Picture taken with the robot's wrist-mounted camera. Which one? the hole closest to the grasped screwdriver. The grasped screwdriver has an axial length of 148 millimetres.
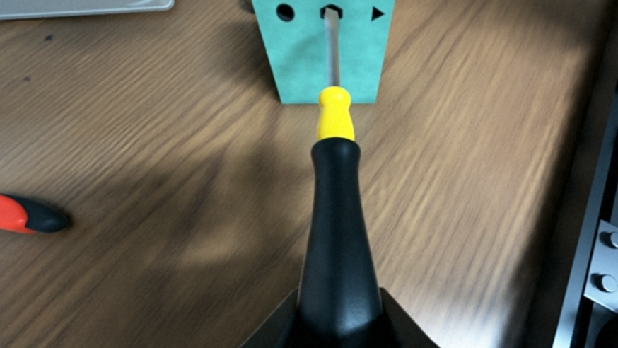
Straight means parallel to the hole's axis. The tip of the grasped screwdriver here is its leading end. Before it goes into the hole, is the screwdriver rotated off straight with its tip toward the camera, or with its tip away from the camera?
It's rotated with its tip toward the camera.
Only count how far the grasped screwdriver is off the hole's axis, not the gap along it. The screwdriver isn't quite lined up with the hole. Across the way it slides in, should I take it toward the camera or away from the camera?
away
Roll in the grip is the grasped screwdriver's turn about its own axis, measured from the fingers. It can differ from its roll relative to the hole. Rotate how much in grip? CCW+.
+20°
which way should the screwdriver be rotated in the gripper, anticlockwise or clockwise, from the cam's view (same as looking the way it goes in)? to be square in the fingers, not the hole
anticlockwise
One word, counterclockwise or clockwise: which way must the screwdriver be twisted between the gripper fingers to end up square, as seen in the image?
counterclockwise
